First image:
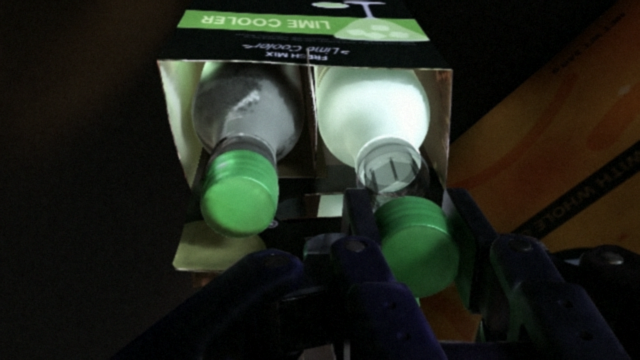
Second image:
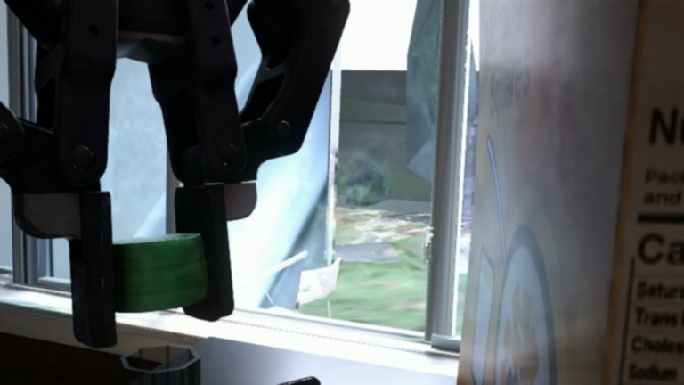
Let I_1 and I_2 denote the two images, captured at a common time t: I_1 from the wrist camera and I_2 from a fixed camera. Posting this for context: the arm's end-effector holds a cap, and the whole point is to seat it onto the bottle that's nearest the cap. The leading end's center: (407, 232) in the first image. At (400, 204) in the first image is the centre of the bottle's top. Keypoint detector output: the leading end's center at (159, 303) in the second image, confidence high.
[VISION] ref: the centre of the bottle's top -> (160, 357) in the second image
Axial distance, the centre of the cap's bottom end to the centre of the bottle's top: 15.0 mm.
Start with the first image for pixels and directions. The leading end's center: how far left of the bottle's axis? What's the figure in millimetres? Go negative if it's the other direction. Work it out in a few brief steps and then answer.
Leading end at (407, 232), bottle at (400, 204)
Gap along the axis ≈ 15.0 mm
Pushed straight on, it lands at (399, 204)
Its miss has a component of 1.3 px left
Scale that way ≈ 3.08 px/mm
Offset = 1.3 / 3.08 = 0.4 mm
So: 0.4

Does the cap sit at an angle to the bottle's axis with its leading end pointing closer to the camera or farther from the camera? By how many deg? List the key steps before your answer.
Leading end at (407, 232)
10 mm back along its center line: (412, 248)
If it were straight, that would be at (413, 252)
The difference has a component of 3.9 px closer to the camera
At about 2.69 px/mm, that's 3.9 / 2.69 = 1.4 mm
Its rear end leans asin(1.4 / 10) = 8° that way, so its leading end points farther from the camera
So: 8° farther
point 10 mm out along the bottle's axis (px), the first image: (406, 222)
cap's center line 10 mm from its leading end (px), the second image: (155, 266)
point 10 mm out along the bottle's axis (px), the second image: (160, 321)
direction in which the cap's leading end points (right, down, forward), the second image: [0.08, 1.00, 0.03]
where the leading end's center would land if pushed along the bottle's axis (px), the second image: (158, 357)

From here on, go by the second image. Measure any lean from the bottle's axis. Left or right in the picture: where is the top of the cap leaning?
Left

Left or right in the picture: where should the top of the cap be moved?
Right
